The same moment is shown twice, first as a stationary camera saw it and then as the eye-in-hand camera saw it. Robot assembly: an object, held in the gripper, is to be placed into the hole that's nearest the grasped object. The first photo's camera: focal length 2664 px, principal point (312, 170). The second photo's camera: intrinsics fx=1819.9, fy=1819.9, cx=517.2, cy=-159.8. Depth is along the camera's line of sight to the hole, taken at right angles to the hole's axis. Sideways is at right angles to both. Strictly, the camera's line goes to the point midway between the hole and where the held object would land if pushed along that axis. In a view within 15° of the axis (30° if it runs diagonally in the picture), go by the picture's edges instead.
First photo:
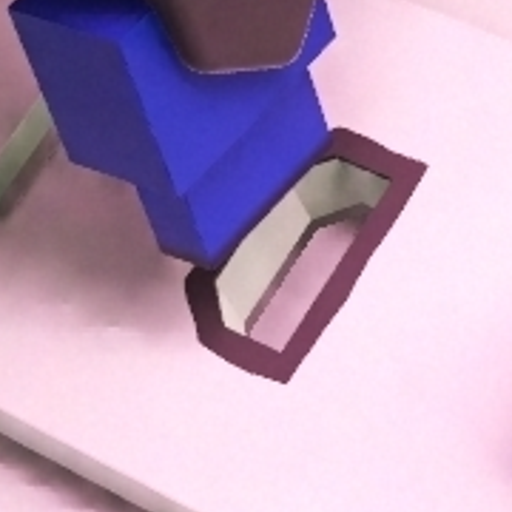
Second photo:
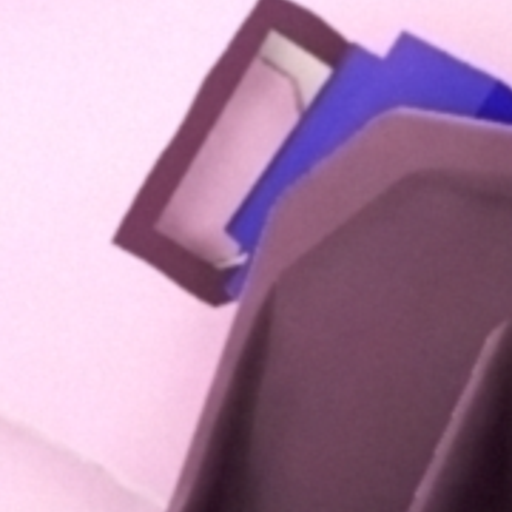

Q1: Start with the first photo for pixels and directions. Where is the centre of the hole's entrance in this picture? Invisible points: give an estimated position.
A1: (292, 244)

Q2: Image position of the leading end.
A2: (239, 194)

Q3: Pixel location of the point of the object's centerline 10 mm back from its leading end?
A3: (206, 104)

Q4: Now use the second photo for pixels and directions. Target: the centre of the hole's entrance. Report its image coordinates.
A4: (265, 157)

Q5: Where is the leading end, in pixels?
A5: (328, 161)

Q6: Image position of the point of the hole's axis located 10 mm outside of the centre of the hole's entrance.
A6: (310, 148)

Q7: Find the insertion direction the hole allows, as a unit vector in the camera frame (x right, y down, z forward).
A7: [-0.45, 0.21, 0.87]

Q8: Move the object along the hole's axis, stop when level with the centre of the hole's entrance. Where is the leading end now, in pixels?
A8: (292, 167)

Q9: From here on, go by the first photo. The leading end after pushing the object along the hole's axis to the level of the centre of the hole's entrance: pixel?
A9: (267, 239)

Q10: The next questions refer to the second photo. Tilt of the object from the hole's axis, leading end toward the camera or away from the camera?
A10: away

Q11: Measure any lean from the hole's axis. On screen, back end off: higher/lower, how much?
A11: Lower, 18°

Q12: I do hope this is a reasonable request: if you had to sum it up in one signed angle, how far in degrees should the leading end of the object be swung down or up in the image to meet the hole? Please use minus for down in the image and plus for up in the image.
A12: -18°

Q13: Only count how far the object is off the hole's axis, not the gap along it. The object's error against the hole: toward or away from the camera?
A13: Away

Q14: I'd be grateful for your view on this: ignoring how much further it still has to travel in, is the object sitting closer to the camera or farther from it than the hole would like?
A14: farther

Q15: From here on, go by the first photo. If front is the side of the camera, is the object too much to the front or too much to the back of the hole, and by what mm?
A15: Too much to the back, 2 mm.

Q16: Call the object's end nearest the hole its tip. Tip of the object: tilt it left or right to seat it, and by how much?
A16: Right by 9°
